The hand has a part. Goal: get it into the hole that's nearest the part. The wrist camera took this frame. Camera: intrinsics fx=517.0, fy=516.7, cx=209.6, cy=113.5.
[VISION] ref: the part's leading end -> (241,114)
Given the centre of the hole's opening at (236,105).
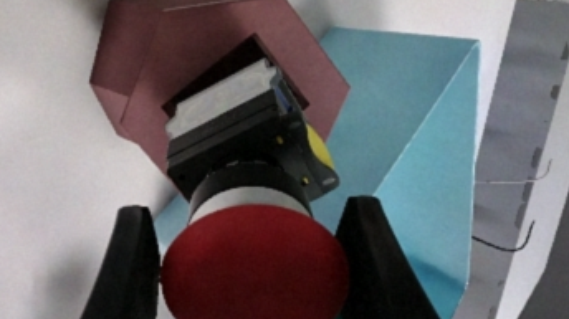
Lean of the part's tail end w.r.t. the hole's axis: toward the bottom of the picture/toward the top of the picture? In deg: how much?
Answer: 16° down

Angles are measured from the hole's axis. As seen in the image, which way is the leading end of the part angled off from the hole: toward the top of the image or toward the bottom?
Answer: top

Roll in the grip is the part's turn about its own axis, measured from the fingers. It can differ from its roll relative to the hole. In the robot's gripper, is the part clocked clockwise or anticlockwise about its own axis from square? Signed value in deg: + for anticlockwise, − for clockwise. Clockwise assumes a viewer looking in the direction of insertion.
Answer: 27

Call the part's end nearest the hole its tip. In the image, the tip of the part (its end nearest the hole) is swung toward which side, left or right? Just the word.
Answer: right

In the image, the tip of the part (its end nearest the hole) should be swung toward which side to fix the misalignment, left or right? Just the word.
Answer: left

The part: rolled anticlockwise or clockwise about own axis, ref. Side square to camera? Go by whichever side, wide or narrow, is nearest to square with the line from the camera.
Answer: anticlockwise

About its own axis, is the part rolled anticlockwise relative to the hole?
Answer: no

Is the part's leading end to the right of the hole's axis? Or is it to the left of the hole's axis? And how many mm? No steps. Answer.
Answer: 0.5 mm right
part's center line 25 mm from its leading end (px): (244,155)
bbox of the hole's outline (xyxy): [160, 31, 310, 175]
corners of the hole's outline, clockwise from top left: (160,106), (255,31), (310,105), (218,175)
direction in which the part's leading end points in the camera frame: [0.02, -0.47, 0.88]
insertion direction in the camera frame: [-0.05, -0.22, 0.98]
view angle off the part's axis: 28°

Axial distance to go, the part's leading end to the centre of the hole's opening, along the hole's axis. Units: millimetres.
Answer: Can't tell exactly when looking along the axis: roughly 0 to 18 mm. A side view would help.
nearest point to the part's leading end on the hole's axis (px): (239,113)
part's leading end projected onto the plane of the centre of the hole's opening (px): (237,106)
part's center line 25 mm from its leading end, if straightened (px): (251,133)
